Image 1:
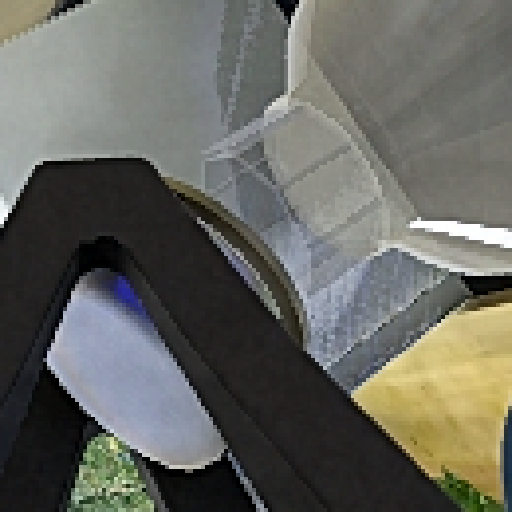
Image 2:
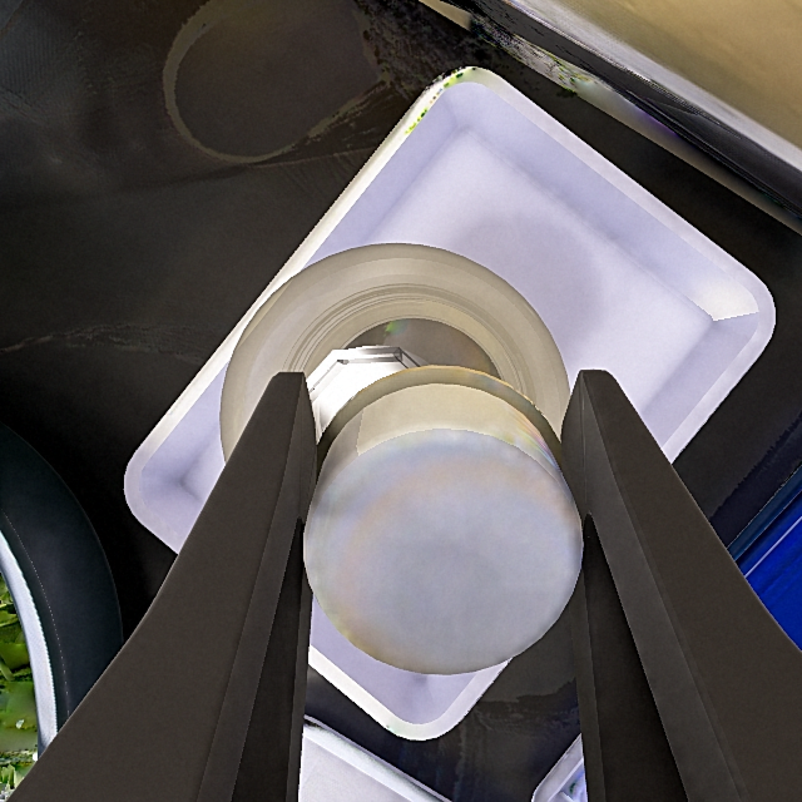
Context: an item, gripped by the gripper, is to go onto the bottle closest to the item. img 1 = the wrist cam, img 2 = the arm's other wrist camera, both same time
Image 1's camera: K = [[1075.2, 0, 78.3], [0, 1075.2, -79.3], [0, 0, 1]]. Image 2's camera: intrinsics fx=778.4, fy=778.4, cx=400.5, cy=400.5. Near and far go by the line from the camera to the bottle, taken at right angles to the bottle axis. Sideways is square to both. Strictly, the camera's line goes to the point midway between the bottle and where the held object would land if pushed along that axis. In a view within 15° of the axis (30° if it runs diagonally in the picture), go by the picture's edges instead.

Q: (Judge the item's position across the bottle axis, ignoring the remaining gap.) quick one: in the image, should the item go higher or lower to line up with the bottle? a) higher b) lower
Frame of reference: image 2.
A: a

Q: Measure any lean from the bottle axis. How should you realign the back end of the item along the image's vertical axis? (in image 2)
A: Tilt it up

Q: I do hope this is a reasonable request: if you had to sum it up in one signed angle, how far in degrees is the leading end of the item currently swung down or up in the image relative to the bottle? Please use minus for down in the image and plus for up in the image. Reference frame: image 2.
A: +17°
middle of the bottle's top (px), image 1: (252, 224)
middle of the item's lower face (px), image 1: (198, 275)
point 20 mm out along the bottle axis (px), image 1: (144, 294)
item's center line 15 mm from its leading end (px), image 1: (130, 358)
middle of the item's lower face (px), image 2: (437, 490)
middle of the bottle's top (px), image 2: (369, 428)
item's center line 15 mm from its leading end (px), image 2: (442, 545)
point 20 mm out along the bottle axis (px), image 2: (356, 433)
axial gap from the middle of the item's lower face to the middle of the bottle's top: 16.7 mm
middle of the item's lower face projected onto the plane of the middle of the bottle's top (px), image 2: (436, 478)
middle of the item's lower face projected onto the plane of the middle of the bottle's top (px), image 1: (291, 213)
